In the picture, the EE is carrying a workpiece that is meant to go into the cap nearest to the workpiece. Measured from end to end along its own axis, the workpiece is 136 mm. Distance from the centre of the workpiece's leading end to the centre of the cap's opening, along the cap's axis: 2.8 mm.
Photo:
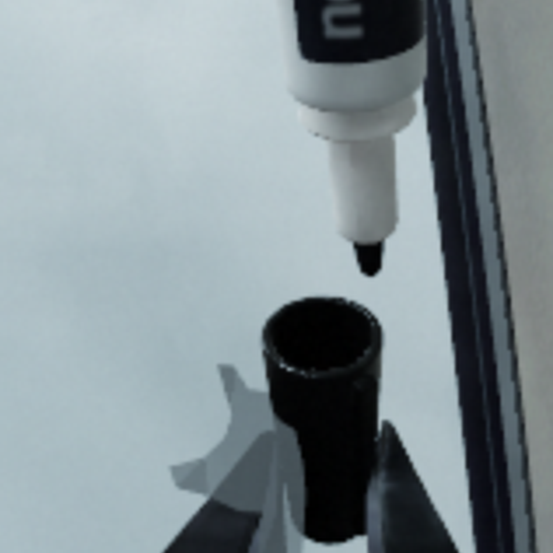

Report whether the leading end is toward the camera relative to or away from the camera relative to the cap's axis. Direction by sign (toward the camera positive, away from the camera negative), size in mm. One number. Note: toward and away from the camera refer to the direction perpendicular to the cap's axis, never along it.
-7

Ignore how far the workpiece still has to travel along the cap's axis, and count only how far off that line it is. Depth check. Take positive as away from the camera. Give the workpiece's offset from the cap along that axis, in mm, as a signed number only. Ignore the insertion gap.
+7

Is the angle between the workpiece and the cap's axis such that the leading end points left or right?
Right

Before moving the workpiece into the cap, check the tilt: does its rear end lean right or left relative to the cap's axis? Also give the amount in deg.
Left, 4°

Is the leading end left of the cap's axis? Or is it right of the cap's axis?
Right

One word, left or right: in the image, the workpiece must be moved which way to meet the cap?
left

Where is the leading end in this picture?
[371, 275]

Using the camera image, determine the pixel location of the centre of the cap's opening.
[321, 333]

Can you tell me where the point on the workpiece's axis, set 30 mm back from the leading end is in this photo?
[353, 50]

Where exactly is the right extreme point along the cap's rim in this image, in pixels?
[372, 333]

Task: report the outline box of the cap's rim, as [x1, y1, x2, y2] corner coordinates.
[271, 301, 372, 369]

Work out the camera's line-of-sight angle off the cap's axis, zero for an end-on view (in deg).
47°

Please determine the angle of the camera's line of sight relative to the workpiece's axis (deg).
50°

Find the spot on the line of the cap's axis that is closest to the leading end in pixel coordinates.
[321, 315]

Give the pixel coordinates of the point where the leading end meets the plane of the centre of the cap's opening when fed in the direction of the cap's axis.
[370, 292]

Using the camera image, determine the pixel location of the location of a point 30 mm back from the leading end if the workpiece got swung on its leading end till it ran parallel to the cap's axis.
[374, 47]
